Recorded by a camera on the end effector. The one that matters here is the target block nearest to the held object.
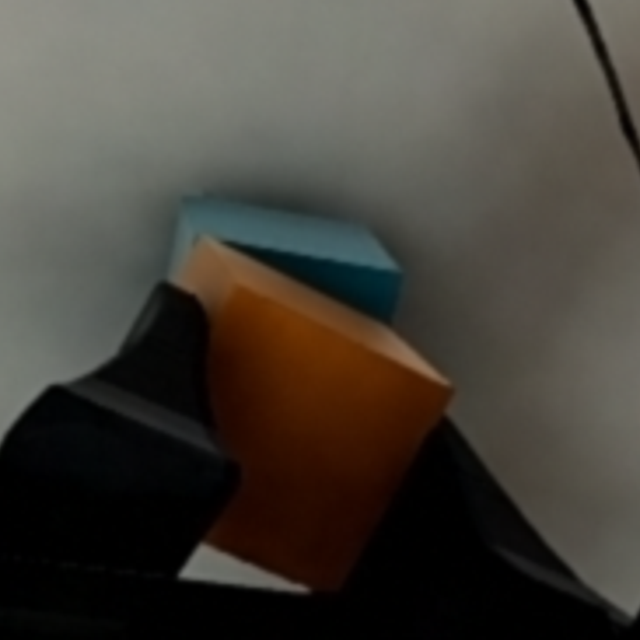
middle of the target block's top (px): x=278, y=355
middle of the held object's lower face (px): x=245, y=373
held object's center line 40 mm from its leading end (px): x=287, y=448
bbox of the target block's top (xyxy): [153, 234, 406, 468]
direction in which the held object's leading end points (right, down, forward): [-0.12, -0.27, 0.96]
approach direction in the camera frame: [-0.06, -0.31, 0.95]
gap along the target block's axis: 3.1 mm
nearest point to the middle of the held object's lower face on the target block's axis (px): x=280, y=361
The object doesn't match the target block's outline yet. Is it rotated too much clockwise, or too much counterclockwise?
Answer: It's rotated too much clockwise.
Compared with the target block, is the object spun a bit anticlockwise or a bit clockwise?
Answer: clockwise
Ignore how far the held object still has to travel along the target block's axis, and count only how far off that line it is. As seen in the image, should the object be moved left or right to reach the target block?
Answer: Right
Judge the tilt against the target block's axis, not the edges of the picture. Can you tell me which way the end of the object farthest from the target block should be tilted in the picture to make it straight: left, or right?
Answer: Left
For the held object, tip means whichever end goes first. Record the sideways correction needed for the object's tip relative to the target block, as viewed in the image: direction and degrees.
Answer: Right, 4°
